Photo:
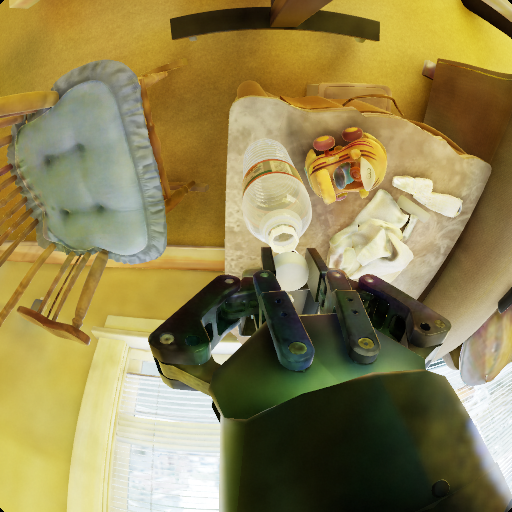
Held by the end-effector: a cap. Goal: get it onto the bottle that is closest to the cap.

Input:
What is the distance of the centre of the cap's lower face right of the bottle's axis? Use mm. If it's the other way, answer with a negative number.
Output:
-1.1
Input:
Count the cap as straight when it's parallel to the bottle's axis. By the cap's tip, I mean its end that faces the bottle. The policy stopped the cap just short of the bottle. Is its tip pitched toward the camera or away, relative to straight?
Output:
Its tip is pitched away from the camera.
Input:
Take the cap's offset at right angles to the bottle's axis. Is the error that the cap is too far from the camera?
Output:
Yes
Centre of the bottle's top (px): [284, 242]
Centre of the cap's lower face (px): [287, 267]
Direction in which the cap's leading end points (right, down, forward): [-0.02, -0.57, 0.82]
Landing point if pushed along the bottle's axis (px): [283, 246]
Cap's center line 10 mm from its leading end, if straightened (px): [289, 278]
